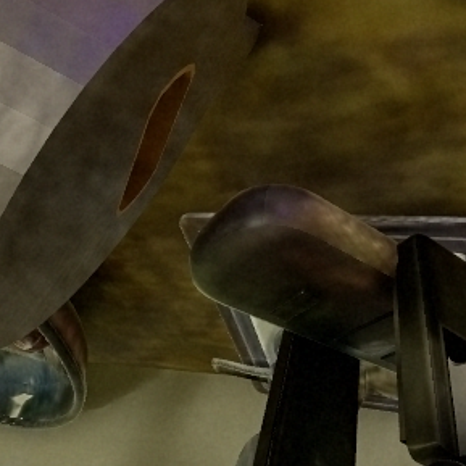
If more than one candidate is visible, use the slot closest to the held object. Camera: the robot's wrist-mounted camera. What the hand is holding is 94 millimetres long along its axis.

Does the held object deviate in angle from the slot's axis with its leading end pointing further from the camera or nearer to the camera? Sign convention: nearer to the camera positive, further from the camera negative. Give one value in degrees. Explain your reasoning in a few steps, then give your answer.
If it were straight, the held object would be seen about 91° from end-on
It's seen about 104° from end-on
Its rear end leans 104 - 91 = 13° further from the camera, so its leading end points nearer to the camera
So: 13
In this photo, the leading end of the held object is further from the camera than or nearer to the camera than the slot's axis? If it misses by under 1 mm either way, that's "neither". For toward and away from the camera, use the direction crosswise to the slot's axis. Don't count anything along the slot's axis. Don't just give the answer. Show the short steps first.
Leading end at (209, 225), slot at (154, 145)
Gap along the axis ≈ 18.9 mm
Pushed straight in, it lands at (120, 179)
Its miss has a component of 8.5 px nearer to the camera
Scale that way ≈ 1.14 px/mm
Offset = 8.5 / 1.14 = 7.5 mm
So: Nearer
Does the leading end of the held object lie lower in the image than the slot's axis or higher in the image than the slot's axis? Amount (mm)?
Lower, 8.9 mm
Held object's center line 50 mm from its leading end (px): (386, 310)
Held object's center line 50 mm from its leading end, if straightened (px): (415, 331)
